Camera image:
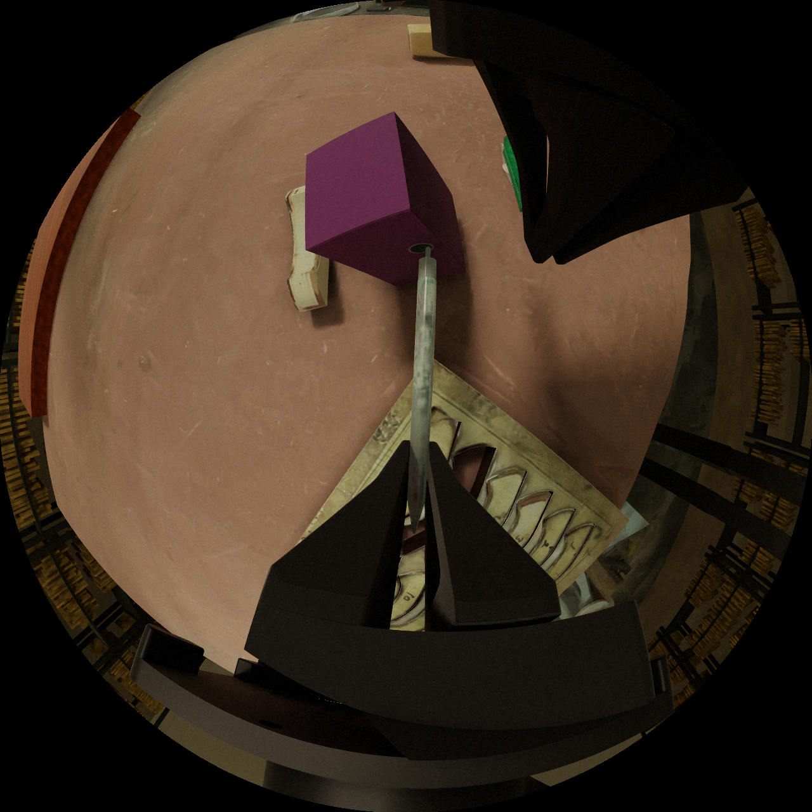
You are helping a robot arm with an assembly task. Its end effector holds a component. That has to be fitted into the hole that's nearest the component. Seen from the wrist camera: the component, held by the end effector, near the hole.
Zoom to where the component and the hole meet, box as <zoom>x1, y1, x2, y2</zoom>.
<zoom>360, 190, 470, 300</zoom>
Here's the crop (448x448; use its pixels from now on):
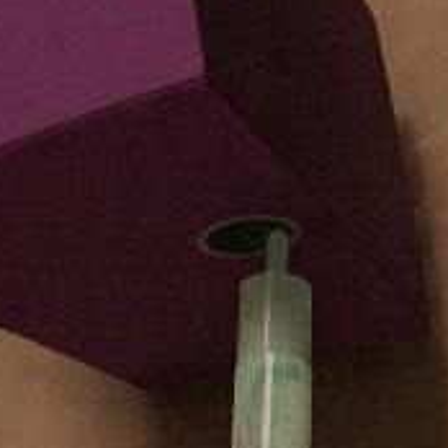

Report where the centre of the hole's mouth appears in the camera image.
x=249, y=237

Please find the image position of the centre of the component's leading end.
x=277, y=231

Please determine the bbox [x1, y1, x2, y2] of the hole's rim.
[205, 219, 293, 254]

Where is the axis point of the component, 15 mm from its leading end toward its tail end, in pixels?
x=273, y=355

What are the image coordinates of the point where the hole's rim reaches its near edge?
x=246, y=219

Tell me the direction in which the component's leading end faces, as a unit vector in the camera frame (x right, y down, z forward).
[0.05, -1.00, -0.01]

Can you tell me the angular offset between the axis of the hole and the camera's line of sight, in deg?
66 degrees

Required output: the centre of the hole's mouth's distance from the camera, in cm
13.3 cm

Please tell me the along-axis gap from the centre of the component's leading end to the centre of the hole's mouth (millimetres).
3.2 mm

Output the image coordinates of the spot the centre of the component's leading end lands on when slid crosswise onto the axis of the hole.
x=253, y=262

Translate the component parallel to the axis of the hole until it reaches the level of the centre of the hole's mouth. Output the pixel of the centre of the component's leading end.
x=273, y=205

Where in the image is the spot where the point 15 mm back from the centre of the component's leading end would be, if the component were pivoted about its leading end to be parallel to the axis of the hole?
x=296, y=362

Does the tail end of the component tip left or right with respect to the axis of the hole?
Left

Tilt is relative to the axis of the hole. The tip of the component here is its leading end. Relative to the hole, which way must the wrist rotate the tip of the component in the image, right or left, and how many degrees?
Left, 8 degrees

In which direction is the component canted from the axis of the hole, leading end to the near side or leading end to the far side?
Far side

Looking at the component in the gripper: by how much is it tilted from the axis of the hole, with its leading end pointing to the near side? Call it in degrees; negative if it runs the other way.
-8

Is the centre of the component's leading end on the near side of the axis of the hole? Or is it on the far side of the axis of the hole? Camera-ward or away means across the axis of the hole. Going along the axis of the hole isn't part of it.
Near side

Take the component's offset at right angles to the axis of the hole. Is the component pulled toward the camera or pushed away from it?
pulled
